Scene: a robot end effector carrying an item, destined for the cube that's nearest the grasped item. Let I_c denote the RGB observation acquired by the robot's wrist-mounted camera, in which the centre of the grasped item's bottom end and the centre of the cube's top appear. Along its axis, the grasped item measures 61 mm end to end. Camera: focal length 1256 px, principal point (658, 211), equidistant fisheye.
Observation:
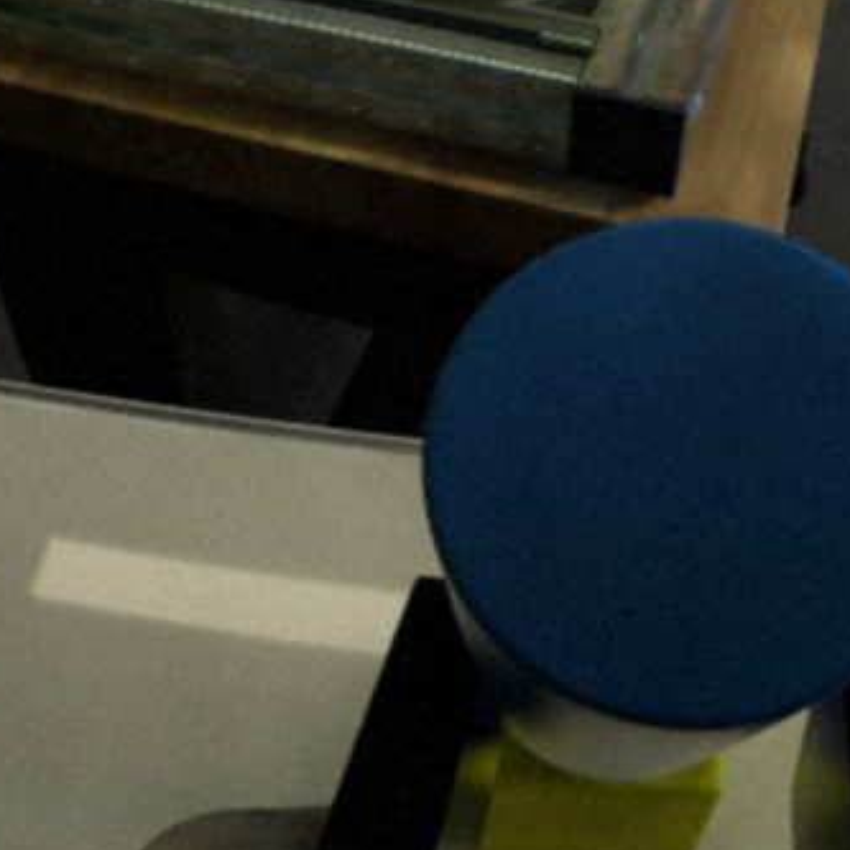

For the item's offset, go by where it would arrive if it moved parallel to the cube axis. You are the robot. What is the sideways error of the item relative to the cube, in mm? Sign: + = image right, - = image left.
+3 mm
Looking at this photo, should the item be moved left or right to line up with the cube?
It should be moved left.
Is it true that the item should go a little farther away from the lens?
No
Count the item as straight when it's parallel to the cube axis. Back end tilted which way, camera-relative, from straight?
Toward the camera.
